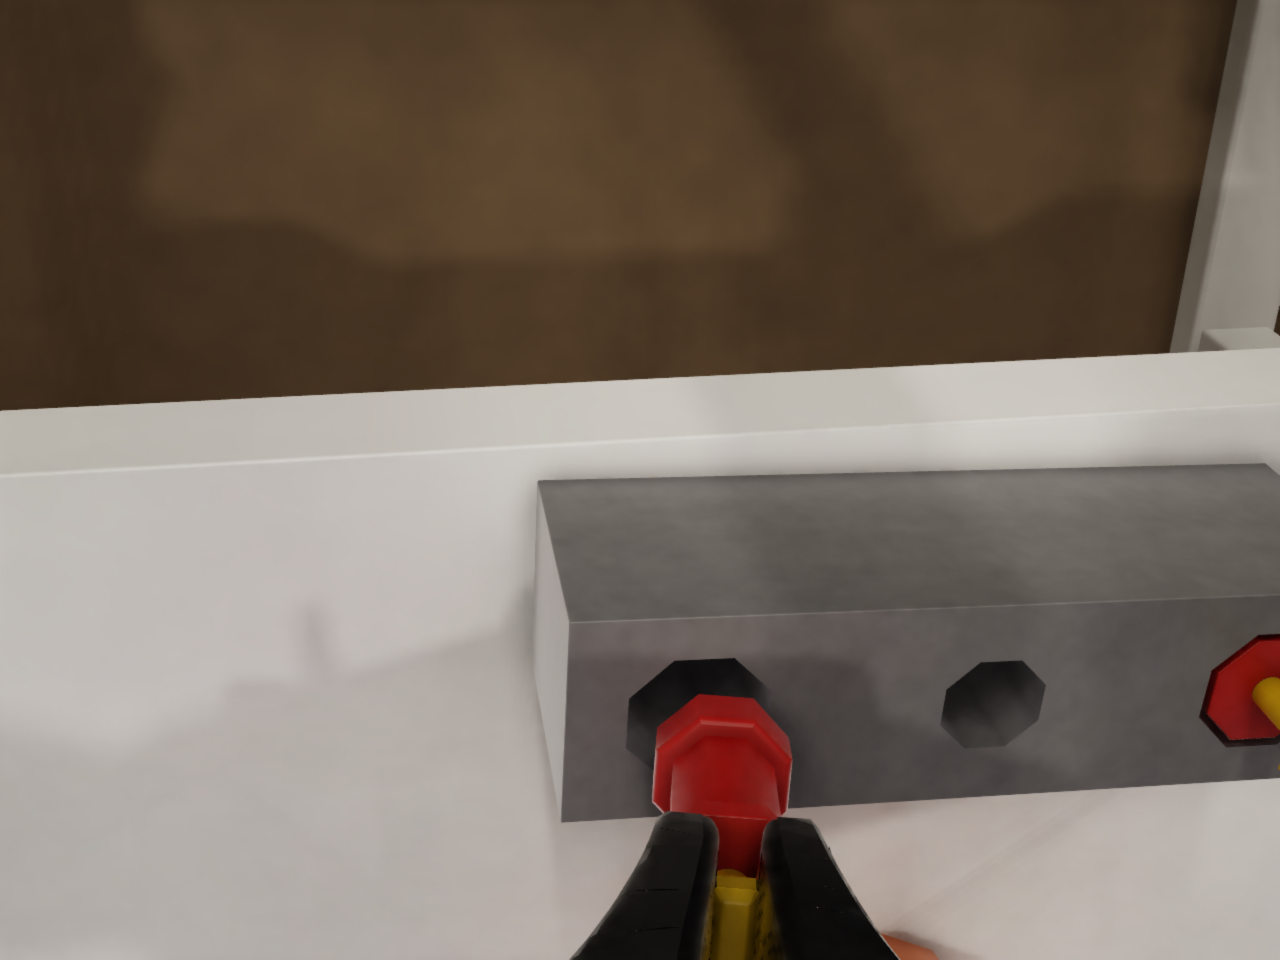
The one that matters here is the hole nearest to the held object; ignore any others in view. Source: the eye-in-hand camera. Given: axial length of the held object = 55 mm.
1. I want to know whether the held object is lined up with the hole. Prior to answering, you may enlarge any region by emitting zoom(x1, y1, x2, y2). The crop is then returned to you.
zoom(530, 520, 970, 960)
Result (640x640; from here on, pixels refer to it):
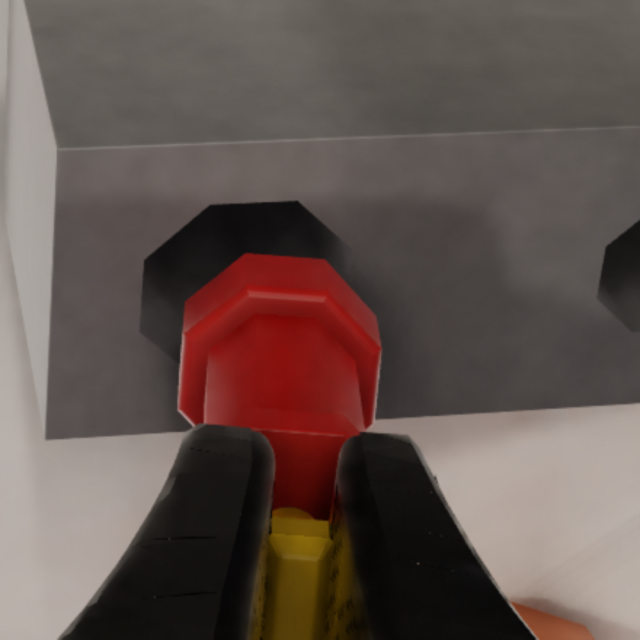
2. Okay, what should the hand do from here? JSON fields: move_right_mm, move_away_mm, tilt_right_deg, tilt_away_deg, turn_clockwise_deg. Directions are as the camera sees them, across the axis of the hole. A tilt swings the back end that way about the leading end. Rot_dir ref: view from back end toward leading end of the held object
{"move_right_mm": -1.4, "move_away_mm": -2.6, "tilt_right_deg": 6, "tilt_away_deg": 17, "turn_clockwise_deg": 0}
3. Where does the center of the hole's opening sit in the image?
(245, 291)
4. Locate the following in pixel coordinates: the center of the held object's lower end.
(277, 341)
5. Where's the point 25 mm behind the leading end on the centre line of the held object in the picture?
(283, 454)
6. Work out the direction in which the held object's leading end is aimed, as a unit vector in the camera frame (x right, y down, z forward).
[0.03, -0.22, 0.97]
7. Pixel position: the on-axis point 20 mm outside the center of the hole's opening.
(287, 417)
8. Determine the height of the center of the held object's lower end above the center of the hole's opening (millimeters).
6.0 mm
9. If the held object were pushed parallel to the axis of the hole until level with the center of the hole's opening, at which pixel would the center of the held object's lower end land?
(264, 305)
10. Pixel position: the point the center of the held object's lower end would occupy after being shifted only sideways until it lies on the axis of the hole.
(257, 326)
